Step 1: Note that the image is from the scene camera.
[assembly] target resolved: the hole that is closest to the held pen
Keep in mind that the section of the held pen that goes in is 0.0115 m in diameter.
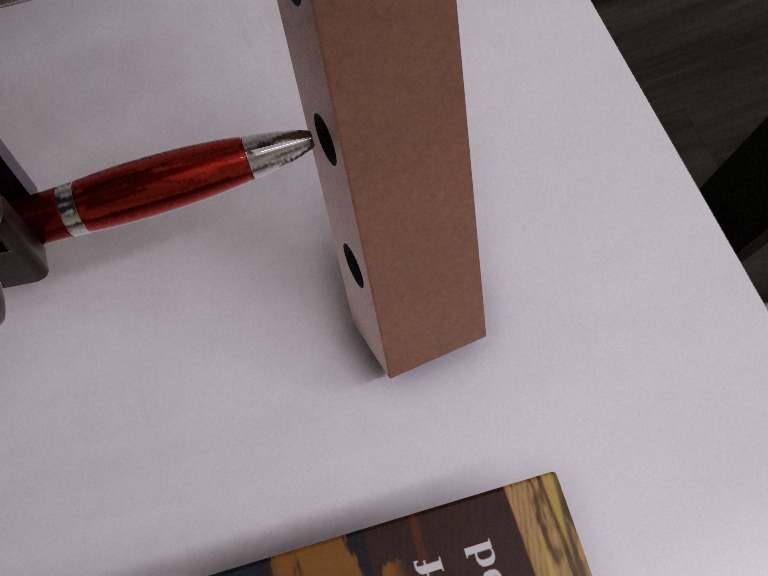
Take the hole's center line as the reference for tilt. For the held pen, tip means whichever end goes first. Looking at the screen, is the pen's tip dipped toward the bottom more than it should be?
Yes
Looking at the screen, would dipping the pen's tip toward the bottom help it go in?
No
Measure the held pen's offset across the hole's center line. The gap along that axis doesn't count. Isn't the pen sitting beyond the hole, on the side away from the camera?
No
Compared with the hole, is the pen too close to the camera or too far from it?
Too close
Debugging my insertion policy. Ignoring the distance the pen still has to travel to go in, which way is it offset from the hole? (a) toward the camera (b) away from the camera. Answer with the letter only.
a
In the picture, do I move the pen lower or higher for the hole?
Move it lower in the picture.
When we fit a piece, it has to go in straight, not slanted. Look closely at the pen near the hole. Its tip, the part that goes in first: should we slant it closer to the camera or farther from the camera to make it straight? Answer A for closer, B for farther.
B
